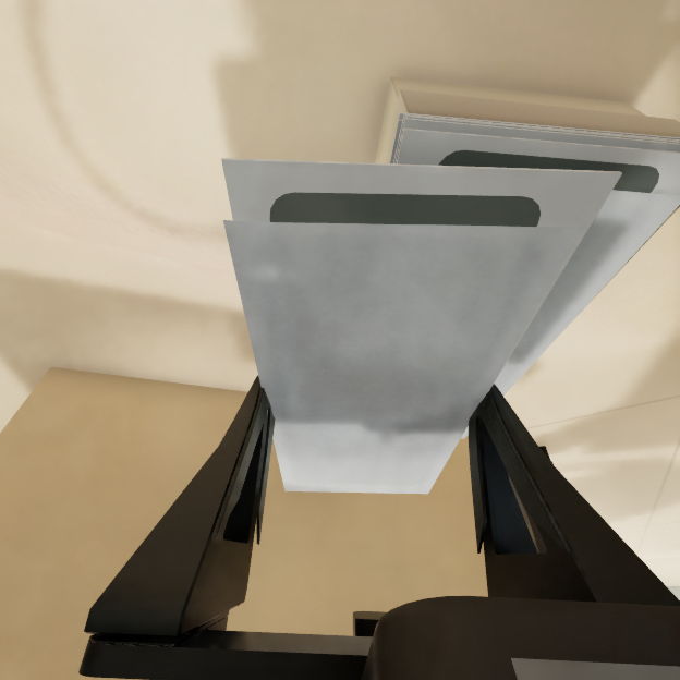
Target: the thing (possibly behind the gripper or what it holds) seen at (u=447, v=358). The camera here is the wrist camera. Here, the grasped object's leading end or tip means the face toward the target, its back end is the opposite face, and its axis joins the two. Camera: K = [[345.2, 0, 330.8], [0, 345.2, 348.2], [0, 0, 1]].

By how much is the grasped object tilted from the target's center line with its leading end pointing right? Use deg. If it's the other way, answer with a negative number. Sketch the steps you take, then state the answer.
Leading end at (373, 403)
10 mm back along its center line: (375, 426)
If it were straight, that would be at (375, 427)
The difference has a component of 0.3 px right
At about 2.64 px/mm, that's 0.3 / 2.64 = 0.1 mm
Its back end leans asin(0.1 / 10) = 1° that way, so its leading end points left
So: -1

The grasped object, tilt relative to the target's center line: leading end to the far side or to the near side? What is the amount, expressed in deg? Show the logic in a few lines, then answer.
If it were straight, the grasped object would be seen about 61° from end-on
It's seen about 56° from end-on
Its back end leans 61 - 56 = 5° to the near side, so its leading end points to the far side
So: 5 deg to the far side

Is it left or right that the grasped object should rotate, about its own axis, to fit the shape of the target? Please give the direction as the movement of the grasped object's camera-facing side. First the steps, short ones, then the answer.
Across its leading end, its midline runs from (268, 401) to (477, 406)
Matched to the target, that would run from (267, 398) to (476, 409)
So it's rolled about 3° left
So: right

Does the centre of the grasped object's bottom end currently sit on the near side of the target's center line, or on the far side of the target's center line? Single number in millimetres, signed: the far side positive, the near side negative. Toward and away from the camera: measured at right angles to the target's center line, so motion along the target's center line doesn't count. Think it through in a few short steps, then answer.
Leading end at (373, 403), target at (447, 358)
Gap along the axis ≈ 26.3 mm
Pushed straight on, it lands at (369, 351)
Its miss has a component of 19.3 px to the near side
Scale that way ≈ 1.32 px/mm
Offset = 19.3 / 1.32 = 14.6 mm
So: -14.6

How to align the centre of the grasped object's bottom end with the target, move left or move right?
right

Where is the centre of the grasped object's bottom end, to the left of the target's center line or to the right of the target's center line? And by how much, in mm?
33.2 mm left
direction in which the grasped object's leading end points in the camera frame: [0.01, -0.73, 0.68]
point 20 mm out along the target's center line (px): (456, 397)
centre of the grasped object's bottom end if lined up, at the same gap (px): (460, 410)
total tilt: 5 deg
